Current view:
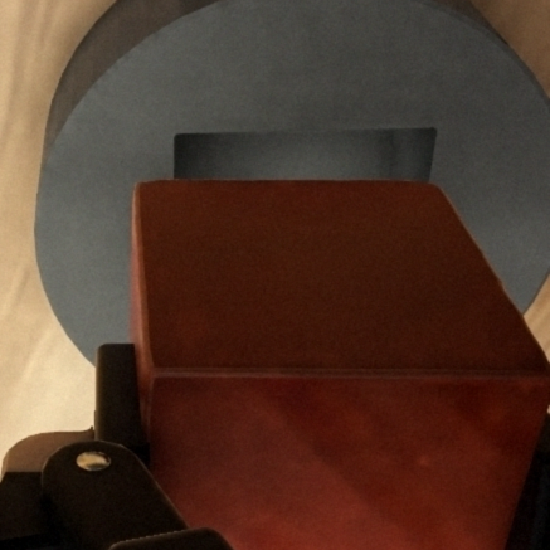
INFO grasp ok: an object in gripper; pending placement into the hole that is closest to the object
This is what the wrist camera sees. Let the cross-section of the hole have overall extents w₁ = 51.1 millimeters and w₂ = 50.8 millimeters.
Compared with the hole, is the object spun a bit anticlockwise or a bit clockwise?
clockwise
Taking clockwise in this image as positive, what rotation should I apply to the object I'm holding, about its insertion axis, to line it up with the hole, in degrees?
-2°
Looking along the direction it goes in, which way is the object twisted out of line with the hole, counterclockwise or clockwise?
It's twisted 2° clockwise out of line.
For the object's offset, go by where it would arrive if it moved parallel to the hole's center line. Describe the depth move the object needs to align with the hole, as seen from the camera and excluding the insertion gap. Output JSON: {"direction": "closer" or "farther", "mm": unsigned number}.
{"direction": "farther", "mm": 11.3}
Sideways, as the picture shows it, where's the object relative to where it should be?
Too far left
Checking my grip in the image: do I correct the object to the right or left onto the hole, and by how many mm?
Right, 7.2 mm
